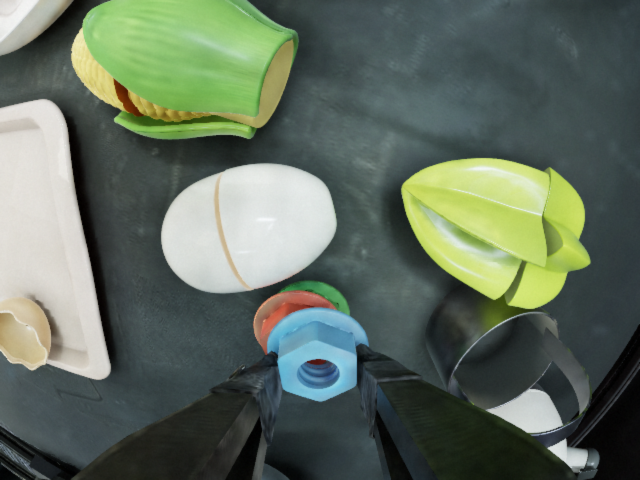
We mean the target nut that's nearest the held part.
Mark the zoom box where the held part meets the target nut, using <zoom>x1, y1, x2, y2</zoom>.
<zoom>210, 240, 440, 470</zoom>
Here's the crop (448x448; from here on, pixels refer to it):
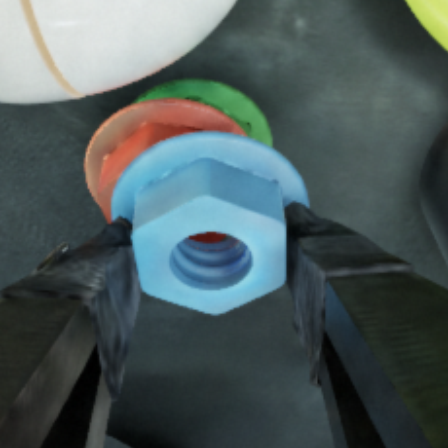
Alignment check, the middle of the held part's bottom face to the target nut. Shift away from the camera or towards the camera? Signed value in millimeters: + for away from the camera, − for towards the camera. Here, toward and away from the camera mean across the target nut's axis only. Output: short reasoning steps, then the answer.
Leading end at x=210, y=210, target nut at x=169, y=213
Gap along the axis ≈ 2.6 mm
Pushed straight on, it lands at x=209, y=201
Its miss has a component of 12.0 px towards the camera
Scale that way ≈ 4.21 px/mm
Offset = 12.0 / 4.21 = 2.9 mm
Answer: 2.9
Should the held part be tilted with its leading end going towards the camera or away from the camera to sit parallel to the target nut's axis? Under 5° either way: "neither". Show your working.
If it were straight, the held part would be seen about 40° from end-on
It's seen about 39° from end-on
Its rear end leans 40 - 39 = 1° towards the camera, so its leading end points away from the camera
Answer: neither
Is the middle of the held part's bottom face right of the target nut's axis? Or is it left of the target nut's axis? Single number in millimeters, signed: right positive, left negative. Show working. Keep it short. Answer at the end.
Leading end at x=210, y=210, target nut at x=169, y=213
Gap along the axis ≈ 2.6 mm
Pushed straight on, it lands at x=209, y=201
Its miss has a component of 39.8 px right
Scale that way ≈ 5.58 px/mm
Offset = 39.8 / 5.58 = 7.1 mm
Answer: 7.1
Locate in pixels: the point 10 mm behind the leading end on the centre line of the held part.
x=210, y=249
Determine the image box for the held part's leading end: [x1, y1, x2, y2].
[111, 128, 307, 278]
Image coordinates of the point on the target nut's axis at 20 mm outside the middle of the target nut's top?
x=165, y=293
